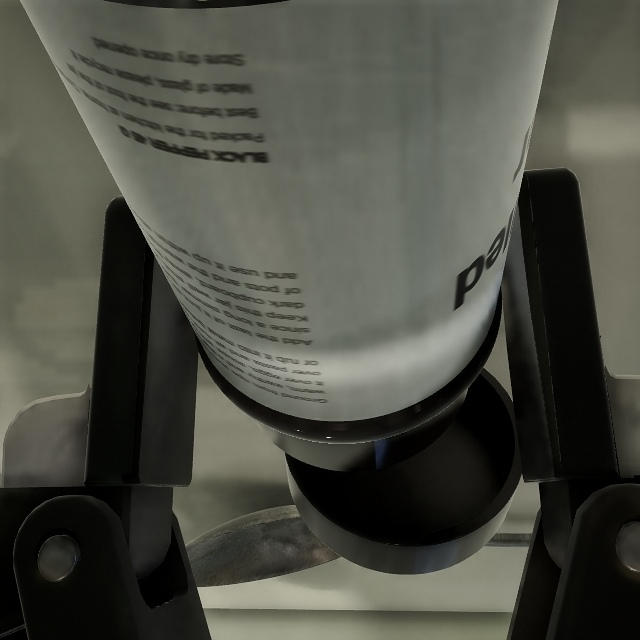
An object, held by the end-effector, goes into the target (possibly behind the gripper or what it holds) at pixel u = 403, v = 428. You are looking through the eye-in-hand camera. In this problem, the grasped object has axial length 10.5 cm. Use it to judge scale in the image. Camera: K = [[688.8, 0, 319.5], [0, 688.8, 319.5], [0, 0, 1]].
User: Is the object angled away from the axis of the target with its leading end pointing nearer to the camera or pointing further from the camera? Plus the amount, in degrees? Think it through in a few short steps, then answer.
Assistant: Leading end at [353, 360]
50 mm back along its center line: [322, 147]
If it were straight, that would be at [356, 96]
The difference has a component of 45.0 px nearer to the camera
At about 5.06 px/mm, that's 45.0 / 5.06 = 8.9 mm
Its rear end leans asin(8.9 / 50) = 10° that way, so its leading end points further from the camera
=> 10° further
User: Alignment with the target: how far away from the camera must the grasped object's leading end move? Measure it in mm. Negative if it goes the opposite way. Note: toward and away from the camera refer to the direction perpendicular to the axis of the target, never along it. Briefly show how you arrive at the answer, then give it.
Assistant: Leading end at [353, 360], target at [403, 428]
Gap along the axis ≈ 15.8 mm
Pushed straight in, it lands at [352, 411]
Its miss has a component of 13.6 px further from the camera
Scale that way ≈ 4.55 px/mm
Offset = 13.6 / 4.55 = 3.0 mm
=> -3.0
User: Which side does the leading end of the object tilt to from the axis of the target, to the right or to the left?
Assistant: Right
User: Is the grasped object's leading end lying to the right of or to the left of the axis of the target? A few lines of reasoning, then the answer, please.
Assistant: Leading end at [353, 360], target at [403, 428]
Gap along the axis ≈ 15.8 mm
Pushed straight in, it lands at [352, 411]
Its miss has a component of 51.3 px to the left
Scale that way ≈ 5.39 px/mm
Offset = 51.3 / 5.39 = 9.5 mm
=> Left
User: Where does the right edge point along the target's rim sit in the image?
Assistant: [515, 437]
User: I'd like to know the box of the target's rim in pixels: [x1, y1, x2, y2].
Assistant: [296, 343, 515, 532]
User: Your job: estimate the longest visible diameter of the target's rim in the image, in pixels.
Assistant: 222
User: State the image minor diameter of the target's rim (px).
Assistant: 189
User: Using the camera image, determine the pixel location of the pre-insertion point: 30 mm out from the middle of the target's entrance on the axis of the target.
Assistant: [415, 322]
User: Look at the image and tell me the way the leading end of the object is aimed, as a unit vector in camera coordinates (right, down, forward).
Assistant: [0.11, 0.51, 0.85]
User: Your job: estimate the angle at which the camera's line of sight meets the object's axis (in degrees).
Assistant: 28
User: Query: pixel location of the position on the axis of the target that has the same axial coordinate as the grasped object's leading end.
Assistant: [409, 378]
